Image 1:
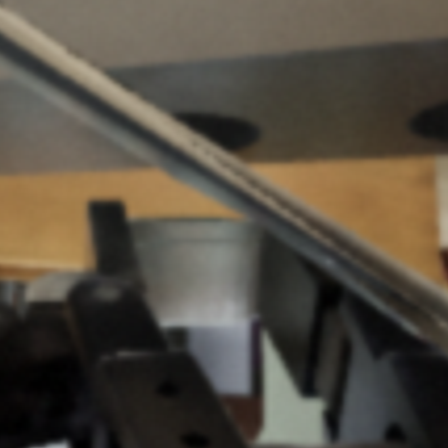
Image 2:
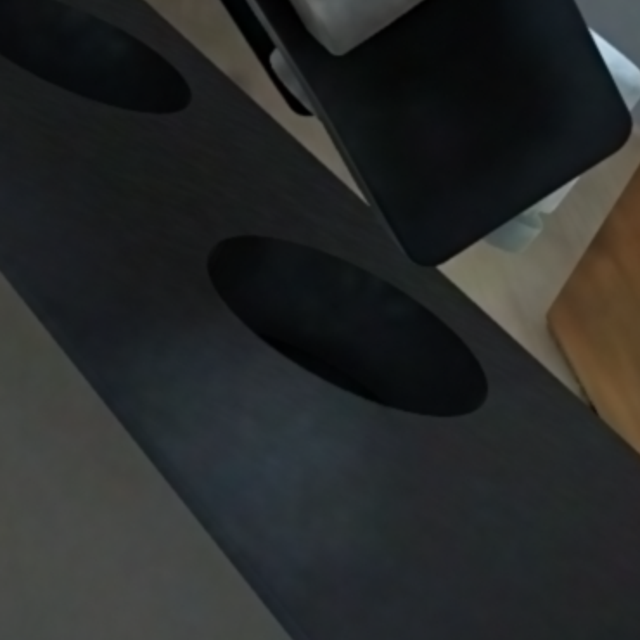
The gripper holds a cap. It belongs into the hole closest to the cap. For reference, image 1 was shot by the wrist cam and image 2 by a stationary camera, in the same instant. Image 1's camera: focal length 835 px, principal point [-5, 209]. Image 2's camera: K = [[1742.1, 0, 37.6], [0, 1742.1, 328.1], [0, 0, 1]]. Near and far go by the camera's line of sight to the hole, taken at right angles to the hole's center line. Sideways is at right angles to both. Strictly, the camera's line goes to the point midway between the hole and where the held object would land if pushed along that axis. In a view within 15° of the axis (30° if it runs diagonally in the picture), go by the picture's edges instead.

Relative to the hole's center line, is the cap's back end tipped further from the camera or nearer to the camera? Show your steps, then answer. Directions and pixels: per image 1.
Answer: If it were straight, the cap would be seen about 79° from end-on
It's seen about 92° from end-on
Its back end leans 92 - 79 = 13° further from the camera, so its leading end points nearer to the camera
=> further
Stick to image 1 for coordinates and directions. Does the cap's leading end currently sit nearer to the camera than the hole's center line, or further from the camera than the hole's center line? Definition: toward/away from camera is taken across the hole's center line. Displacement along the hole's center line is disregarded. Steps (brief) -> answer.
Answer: Image 1: leading end at [184, 219], hole at [184, 136]
Image 2: leading end at [394, 153], hole at [347, 321]
Let g be the gap along the axis, d the offset away from image 1's camera, and s the offset to the right in image 1
s ≈ 0.2 mm
In image 1 it looks 16.4 mm out along the axis: 0.96 g + 0.29 d = 16.4
In image 2 it looks -3.9 mm across the axis (right is positive): 0.74 d - 0.67 s = -3.9
Solving: g = 18.6 mm, d = -5.1 mm
=> nearer
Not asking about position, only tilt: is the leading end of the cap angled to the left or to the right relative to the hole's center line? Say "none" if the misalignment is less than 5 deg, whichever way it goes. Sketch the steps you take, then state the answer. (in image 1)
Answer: Leading end at [184, 219]
10 mm back along its center line: [184, 269]
If it were straight, that would be at [184, 269]
The difference has a component of 0.3 px to the left
At about 5.17 px/mm, that's 0.3 / 5.17 = 0.1 mm
Its back end leans asin(0.1 / 10) = 1° that way, so its leading end points to the right
=> none
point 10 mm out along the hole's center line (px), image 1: [183, 183]
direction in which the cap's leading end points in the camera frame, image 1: [0.01, -1.00, -0.03]
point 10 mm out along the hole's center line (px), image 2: [393, 238]
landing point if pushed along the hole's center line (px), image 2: [307, 312]
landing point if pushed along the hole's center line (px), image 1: [185, 129]
